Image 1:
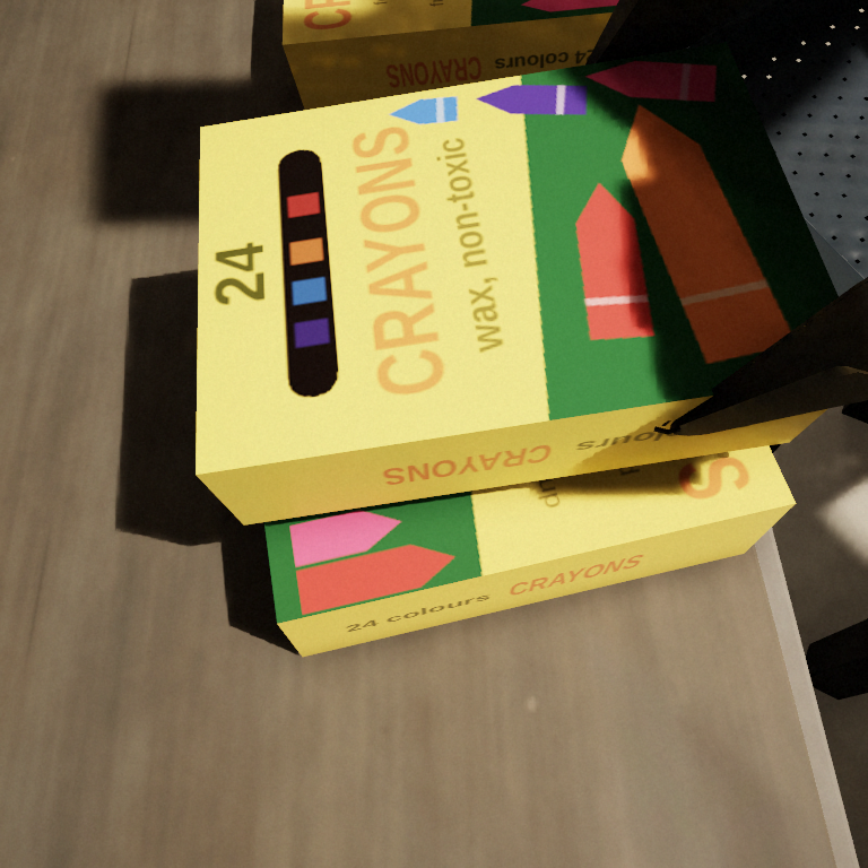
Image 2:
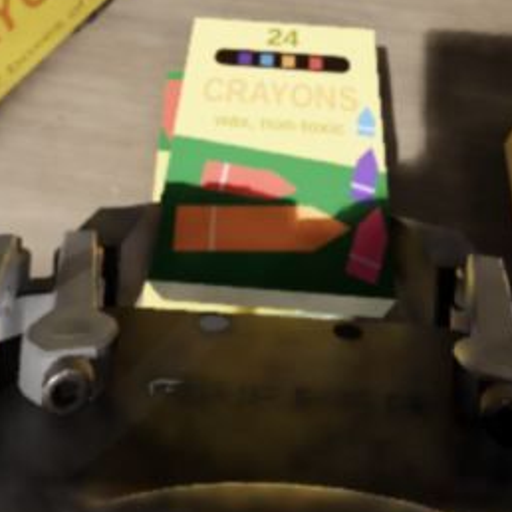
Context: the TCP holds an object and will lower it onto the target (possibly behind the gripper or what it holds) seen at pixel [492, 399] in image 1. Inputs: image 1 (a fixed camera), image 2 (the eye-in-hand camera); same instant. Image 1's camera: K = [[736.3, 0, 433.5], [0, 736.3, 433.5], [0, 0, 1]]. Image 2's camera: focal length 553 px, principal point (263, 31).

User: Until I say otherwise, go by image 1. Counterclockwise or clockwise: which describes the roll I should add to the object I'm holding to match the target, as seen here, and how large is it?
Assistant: Counterclockwise, 4.8°.
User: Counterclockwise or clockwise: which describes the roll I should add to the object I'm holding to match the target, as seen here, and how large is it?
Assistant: Counterclockwise, 4.8°.
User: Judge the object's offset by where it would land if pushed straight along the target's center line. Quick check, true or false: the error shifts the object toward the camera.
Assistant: False
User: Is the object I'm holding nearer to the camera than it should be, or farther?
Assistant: It's farther than it should be.
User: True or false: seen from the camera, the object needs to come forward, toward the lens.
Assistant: True
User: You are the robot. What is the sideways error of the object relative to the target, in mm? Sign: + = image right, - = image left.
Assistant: -1.7 mm
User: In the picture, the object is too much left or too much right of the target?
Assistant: Too much left
